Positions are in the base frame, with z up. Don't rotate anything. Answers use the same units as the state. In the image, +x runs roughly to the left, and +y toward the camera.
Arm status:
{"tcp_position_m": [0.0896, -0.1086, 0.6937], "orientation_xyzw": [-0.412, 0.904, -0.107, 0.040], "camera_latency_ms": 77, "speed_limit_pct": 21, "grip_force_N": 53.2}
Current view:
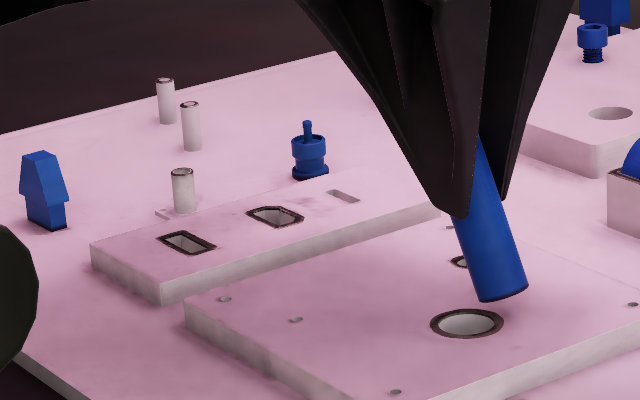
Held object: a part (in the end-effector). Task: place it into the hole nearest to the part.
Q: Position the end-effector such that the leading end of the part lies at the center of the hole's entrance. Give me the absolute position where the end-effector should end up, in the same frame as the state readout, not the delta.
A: [0.1014, -0.1035, 0.6870]

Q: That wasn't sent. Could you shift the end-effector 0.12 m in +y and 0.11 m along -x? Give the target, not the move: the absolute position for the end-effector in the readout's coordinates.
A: [-0.0204, 0.0114, 0.6937]
